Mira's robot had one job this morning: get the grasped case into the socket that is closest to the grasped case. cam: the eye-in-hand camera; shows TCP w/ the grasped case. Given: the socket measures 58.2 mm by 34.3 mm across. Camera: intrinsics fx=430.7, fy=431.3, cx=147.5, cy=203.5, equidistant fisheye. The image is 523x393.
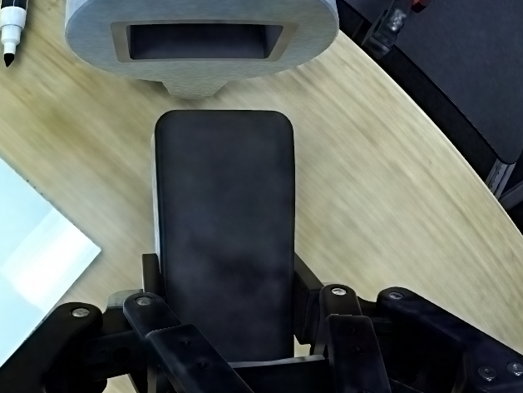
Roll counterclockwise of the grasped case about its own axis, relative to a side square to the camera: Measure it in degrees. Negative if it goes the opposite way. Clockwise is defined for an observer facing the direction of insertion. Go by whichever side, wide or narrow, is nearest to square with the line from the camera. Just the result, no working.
-10
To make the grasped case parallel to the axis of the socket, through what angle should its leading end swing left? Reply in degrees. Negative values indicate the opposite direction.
0
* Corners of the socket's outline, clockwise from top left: (122, 25), (287, 25), (267, 59), (130, 59)
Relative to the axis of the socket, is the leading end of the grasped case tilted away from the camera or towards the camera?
Away
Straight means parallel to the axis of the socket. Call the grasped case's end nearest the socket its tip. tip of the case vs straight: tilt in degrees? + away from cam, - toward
+2°
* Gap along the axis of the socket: 28 mm
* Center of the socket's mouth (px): (202, 42)
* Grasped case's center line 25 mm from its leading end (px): (221, 180)
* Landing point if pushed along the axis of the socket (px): (215, 51)
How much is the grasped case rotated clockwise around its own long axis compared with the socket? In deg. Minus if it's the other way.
+3
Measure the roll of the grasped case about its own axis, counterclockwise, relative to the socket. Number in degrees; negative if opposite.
-3
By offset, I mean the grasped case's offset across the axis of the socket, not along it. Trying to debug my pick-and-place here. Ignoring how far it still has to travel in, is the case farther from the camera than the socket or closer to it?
Farther
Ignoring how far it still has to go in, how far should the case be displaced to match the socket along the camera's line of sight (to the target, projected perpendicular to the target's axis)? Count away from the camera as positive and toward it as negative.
-10 mm
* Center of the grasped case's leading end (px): (219, 116)
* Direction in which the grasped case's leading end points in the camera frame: [-0.01, -1.00, 0.07]
